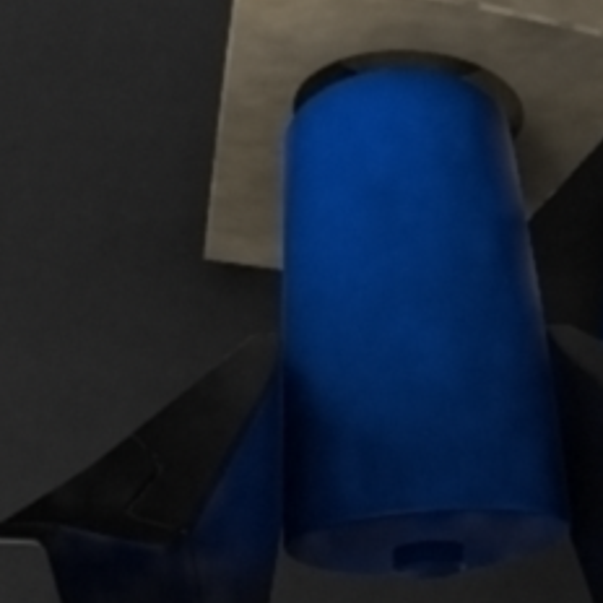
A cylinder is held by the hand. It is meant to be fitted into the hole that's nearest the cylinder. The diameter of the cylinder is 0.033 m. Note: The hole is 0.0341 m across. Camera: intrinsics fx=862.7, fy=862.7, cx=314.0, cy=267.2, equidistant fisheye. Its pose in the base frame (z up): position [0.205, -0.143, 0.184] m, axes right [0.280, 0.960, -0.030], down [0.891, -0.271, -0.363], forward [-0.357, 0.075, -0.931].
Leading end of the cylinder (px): (396, 145)
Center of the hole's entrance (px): (407, 118)
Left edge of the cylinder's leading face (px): (281, 149)
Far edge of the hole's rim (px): (404, 172)
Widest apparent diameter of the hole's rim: 231 px
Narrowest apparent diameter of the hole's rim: 122 px
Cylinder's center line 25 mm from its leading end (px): (409, 294)
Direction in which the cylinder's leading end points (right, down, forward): [-0.02, -0.86, 0.52]
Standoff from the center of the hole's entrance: 4.4 mm
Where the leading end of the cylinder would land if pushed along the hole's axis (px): (397, 119)
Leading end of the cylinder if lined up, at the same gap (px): (406, 144)
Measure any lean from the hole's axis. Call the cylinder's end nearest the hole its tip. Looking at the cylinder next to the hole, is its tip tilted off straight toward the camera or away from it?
Its tip is tilted off away from the camera.
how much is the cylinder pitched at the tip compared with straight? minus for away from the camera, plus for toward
-10°
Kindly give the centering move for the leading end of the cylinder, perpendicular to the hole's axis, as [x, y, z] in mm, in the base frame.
[0.5, 1.4, 0.5]
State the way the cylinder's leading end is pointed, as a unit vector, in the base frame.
[-0.95, 0.25, -0.17]
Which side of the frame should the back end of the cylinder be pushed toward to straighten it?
Left
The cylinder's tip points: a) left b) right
a
